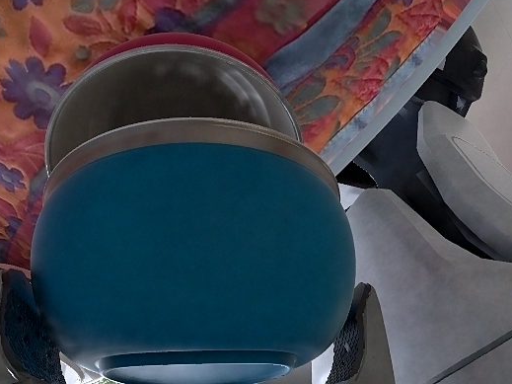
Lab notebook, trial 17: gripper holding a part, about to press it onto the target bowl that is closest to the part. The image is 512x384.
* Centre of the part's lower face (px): (192,229)
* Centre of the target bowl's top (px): (173,178)
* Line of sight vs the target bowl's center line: 36°
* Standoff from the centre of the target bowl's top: 24.6 mm
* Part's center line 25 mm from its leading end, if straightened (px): (193,276)
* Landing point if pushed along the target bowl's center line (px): (191,193)
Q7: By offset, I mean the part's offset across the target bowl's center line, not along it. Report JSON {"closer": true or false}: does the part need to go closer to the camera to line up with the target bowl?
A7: {"closer": true}
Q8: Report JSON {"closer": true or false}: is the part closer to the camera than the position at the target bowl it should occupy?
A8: {"closer": false}
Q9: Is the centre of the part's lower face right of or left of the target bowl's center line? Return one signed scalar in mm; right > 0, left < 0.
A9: 8.0
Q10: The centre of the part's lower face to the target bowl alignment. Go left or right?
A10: Left
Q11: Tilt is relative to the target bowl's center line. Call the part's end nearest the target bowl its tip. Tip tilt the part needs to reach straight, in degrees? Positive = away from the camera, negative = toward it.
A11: +14°
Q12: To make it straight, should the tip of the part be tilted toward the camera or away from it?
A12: The tip should be tilted 14° away from the camera.
